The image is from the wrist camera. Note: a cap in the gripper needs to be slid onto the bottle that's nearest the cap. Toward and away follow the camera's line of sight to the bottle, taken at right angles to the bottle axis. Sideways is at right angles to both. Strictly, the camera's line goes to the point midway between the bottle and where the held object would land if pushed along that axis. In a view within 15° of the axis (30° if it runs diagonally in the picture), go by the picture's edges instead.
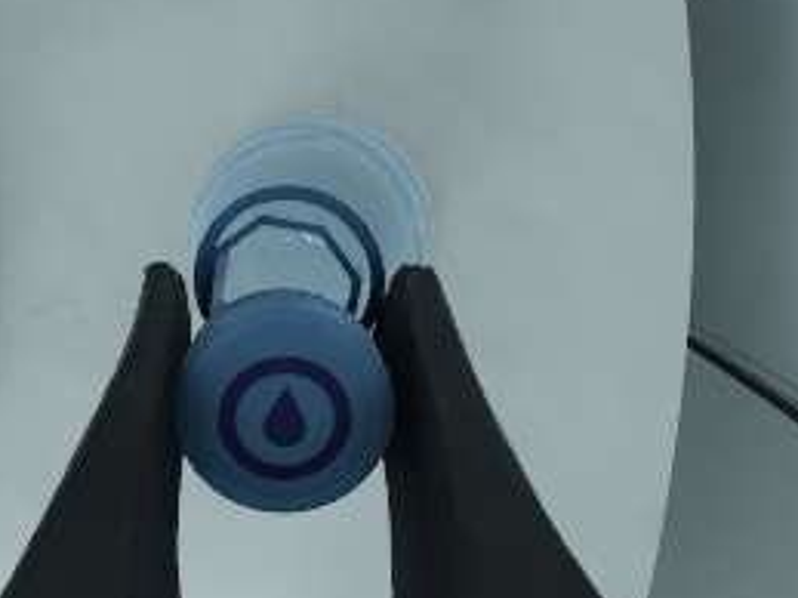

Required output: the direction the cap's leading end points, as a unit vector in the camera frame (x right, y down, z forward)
[-0.10, -0.32, 0.94]
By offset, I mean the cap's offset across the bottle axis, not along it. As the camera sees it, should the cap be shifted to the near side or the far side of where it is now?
the near side
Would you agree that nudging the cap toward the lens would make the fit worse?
No
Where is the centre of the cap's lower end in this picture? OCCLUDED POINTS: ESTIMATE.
(282, 387)
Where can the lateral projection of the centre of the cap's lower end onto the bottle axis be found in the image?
(277, 300)
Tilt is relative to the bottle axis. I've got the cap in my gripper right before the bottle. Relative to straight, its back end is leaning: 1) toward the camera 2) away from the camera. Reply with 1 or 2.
1
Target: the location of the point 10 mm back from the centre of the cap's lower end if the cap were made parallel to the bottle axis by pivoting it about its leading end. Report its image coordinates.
(274, 412)
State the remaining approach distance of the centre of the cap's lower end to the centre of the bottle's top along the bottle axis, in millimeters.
Unclear from nearly end-on: about 0 to 5 mm. A side view would help.
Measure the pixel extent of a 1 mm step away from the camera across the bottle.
6.4
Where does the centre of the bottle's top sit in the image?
(279, 296)
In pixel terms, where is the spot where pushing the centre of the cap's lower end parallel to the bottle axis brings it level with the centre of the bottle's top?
(284, 381)
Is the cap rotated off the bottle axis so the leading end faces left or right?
left
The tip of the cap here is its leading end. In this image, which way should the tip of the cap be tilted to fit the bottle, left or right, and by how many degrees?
Right, 7 degrees
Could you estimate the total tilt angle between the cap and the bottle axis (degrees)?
8°
